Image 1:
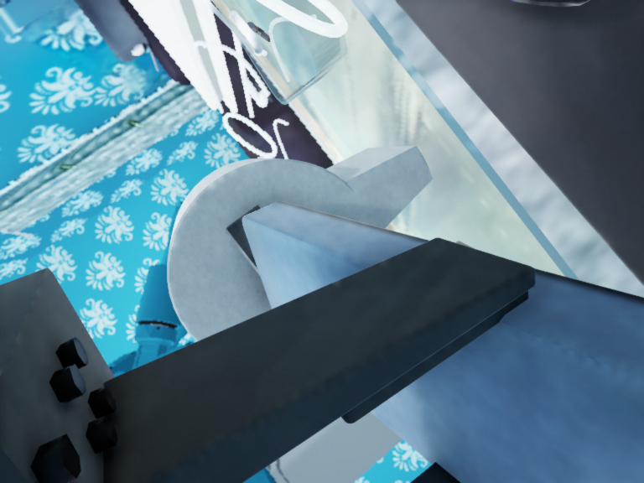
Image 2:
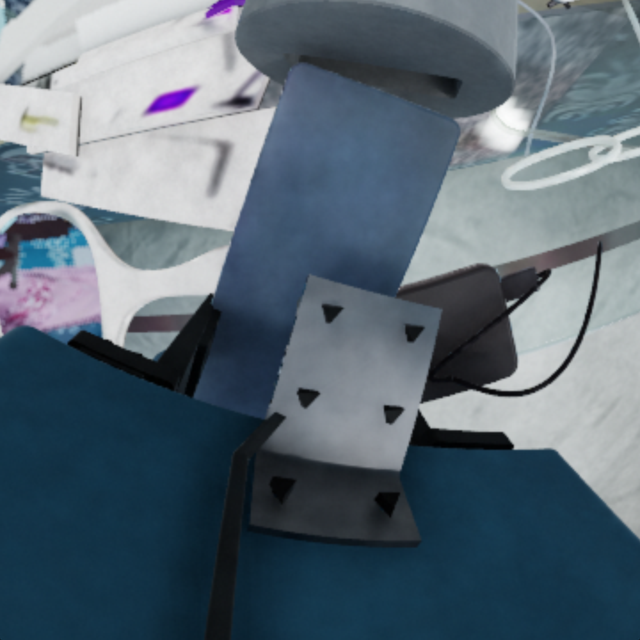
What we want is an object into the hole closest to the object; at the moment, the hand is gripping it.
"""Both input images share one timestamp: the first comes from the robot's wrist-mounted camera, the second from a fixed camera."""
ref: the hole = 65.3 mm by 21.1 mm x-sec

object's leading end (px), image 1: (278, 270)
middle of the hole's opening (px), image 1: (283, 269)
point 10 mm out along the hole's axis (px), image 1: (288, 275)
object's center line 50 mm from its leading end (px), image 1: (344, 308)
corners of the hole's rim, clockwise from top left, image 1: (223, 229), (261, 201), (335, 304), (302, 330)
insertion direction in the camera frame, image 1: [-0.32, -0.21, 0.92]
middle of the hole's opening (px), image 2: (372, 75)
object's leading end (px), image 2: (378, 91)
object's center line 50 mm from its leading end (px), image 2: (330, 220)
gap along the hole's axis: 6 mm
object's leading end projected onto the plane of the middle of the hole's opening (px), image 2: (381, 75)
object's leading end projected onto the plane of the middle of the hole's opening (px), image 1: (275, 266)
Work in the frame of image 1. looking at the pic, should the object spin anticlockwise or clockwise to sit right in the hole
anticlockwise
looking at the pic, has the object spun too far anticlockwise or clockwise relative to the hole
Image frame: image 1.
clockwise
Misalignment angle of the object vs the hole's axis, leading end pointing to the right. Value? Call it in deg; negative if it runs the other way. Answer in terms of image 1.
-15
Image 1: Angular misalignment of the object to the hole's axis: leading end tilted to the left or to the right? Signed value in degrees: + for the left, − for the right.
+15
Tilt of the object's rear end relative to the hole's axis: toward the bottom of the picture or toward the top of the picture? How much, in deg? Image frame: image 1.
down, 2°
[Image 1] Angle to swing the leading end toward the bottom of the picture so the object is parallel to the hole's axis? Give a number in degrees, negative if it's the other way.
+2
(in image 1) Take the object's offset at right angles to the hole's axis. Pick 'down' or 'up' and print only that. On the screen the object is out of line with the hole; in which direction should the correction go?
down
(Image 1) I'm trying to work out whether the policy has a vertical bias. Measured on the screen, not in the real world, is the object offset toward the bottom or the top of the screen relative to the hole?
Top
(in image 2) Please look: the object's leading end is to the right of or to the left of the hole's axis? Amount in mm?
right, 3 mm
